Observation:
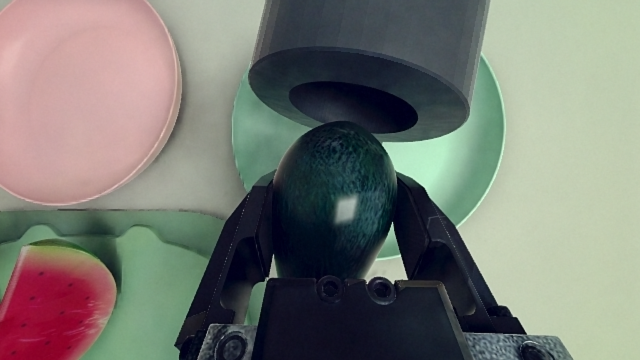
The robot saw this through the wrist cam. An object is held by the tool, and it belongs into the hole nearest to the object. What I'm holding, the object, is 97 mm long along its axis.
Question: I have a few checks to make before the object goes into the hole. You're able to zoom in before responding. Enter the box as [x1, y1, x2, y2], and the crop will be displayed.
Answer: [180, 40, 500, 360]
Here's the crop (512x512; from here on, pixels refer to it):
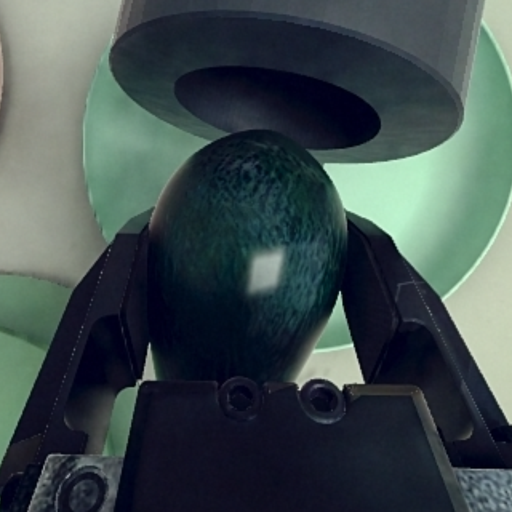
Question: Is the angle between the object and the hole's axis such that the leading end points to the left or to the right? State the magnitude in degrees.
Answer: 0°
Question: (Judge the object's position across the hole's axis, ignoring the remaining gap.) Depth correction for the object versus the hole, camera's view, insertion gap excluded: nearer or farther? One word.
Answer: nearer
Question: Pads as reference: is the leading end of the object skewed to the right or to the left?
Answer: Right
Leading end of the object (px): (269, 132)
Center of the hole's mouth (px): (273, 117)
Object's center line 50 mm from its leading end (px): (235, 296)
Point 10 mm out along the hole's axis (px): (266, 150)
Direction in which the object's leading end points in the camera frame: [0.21, -0.98, 0.05]
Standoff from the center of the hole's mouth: 3 mm
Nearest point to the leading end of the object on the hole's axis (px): (271, 126)
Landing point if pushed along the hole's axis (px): (271, 123)
